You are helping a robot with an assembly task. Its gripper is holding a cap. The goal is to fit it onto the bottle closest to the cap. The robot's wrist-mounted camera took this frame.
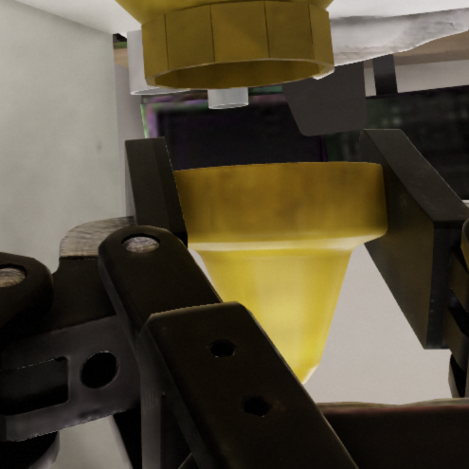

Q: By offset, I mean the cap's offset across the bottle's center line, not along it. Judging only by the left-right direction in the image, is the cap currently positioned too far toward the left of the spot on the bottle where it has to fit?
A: No
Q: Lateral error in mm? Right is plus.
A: 4 mm
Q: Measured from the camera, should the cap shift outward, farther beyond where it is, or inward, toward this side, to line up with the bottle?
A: Inward
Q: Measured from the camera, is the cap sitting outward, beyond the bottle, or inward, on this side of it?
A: Outward
